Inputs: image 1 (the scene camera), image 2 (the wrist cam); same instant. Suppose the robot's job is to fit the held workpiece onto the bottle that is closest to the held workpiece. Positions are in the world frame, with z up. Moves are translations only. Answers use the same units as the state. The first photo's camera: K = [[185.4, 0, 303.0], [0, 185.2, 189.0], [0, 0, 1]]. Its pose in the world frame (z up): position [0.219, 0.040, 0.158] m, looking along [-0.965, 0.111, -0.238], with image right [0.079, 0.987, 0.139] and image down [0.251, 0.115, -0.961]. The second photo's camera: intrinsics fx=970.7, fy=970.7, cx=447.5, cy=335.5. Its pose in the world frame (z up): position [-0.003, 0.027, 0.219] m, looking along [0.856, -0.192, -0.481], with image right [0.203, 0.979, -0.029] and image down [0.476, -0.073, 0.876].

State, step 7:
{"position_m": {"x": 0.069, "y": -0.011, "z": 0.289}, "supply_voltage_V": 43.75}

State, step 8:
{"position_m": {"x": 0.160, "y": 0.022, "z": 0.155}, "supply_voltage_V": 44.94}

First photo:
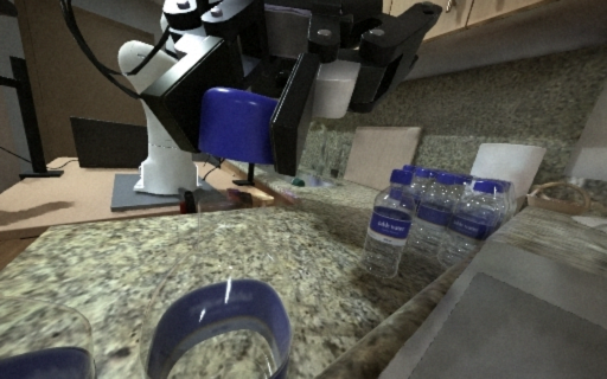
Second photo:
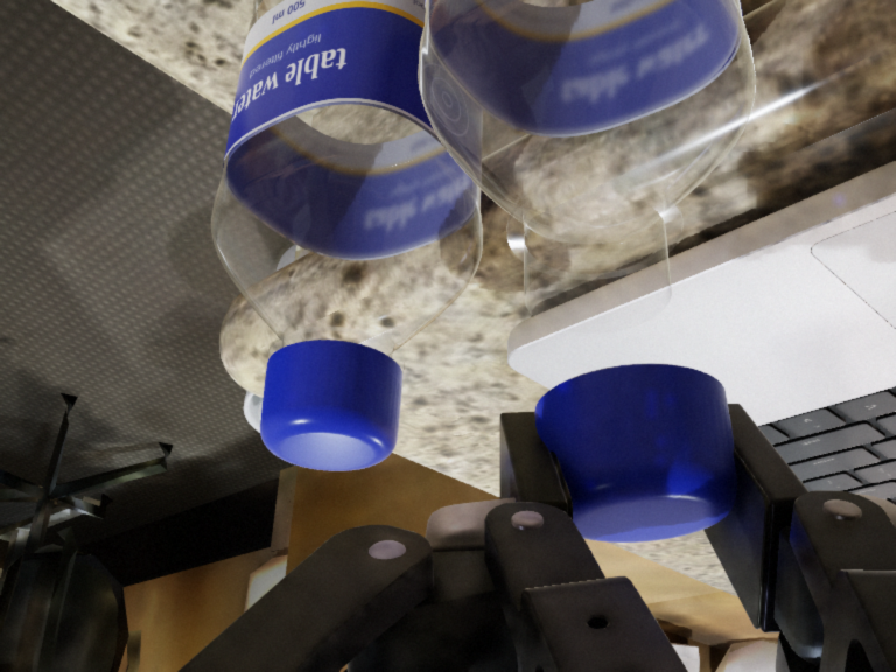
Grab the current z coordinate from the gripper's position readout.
0.155

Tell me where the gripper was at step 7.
{"x": 0.069, "y": -0.011, "z": 0.289}
